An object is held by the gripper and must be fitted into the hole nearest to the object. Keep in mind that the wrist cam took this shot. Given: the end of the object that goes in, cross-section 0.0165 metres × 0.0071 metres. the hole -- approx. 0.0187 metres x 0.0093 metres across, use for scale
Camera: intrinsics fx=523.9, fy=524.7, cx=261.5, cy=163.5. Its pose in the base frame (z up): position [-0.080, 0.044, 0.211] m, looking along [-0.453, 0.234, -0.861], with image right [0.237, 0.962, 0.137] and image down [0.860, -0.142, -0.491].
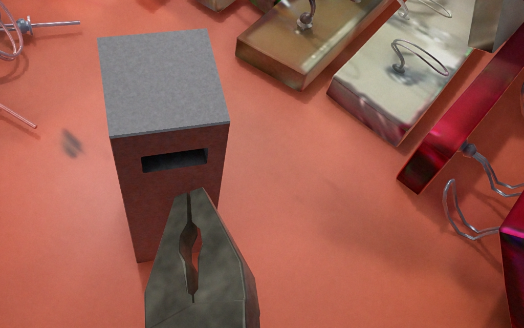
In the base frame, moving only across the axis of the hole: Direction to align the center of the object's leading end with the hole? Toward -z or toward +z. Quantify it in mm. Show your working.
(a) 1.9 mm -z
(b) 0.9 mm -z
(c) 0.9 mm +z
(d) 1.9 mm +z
Move to the right ≈ -2.7 mm, along [0.00, 1.00, 0.10]
Move away from the viewer ≈ 1.6 mm, along [0.00, 0.10, -1.00]
z: -2.7 × 0.1 + 1.6 × -1.0 = -1.9 mm
Final answer: a
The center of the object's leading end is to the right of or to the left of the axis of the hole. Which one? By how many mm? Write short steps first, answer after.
Leading end at (191, 195), hole at (175, 160)
Gap along the axis ≈ 12.5 mm
Pushed straight in, it lands at (184, 155)
Its miss has a component of 9.6 px to the right
Scale that way ≈ 3.59 px/mm
Offset = 9.6 / 3.59 = 2.7 mm
Final answer: 2.7 mm right
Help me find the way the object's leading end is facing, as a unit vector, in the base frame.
[-0.98, 0.11, -0.19]
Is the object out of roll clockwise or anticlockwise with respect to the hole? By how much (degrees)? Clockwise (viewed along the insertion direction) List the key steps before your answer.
Across its leading end, its midline runs from (176, 200) to (207, 190)
Matched to the hole, that would run from (175, 196) to (208, 194)
So it's rolled about 24° anticlockwise
Final answer: 24° anticlockwise
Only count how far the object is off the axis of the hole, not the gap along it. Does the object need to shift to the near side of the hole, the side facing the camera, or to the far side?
far
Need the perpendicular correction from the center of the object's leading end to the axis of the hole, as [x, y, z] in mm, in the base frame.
[0.0, -2.5, -1.9]
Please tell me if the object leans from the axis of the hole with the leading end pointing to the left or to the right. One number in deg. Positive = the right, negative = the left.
5
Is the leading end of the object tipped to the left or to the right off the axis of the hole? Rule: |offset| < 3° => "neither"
Right
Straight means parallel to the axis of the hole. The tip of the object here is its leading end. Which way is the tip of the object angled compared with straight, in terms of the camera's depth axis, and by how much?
Away from the camera, 11°
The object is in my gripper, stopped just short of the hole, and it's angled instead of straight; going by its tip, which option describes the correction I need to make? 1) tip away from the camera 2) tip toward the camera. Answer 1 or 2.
2
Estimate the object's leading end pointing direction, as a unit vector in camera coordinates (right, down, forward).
[-0.16, -0.76, 0.63]
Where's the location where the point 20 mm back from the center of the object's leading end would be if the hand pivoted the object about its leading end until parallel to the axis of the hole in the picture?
(205, 265)
